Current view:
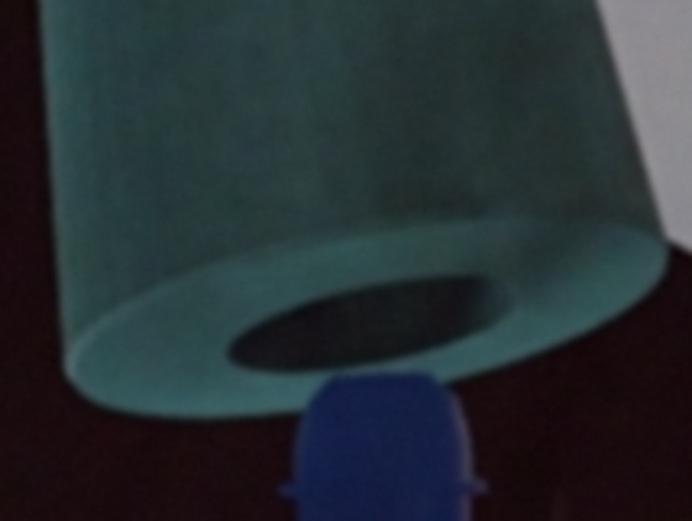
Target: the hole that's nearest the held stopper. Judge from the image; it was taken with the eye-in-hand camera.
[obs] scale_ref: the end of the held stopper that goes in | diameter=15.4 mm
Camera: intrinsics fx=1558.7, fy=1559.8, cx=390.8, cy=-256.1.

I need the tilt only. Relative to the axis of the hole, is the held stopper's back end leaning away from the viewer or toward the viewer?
Away
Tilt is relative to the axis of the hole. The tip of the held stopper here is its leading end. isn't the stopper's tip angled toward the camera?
yes
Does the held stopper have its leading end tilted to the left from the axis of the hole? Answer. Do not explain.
No
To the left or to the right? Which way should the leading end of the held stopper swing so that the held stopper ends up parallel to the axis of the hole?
Left
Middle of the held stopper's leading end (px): [381, 375]
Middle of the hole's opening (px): [376, 327]
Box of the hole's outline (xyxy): [226, 275, 522, 374]
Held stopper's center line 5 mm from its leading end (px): [382, 460]
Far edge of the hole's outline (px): [382, 363]
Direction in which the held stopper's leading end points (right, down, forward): [-0.02, -0.91, 0.42]
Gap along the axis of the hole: 3.0 mm
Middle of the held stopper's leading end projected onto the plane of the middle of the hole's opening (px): [372, 327]
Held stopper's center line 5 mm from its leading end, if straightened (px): [395, 457]
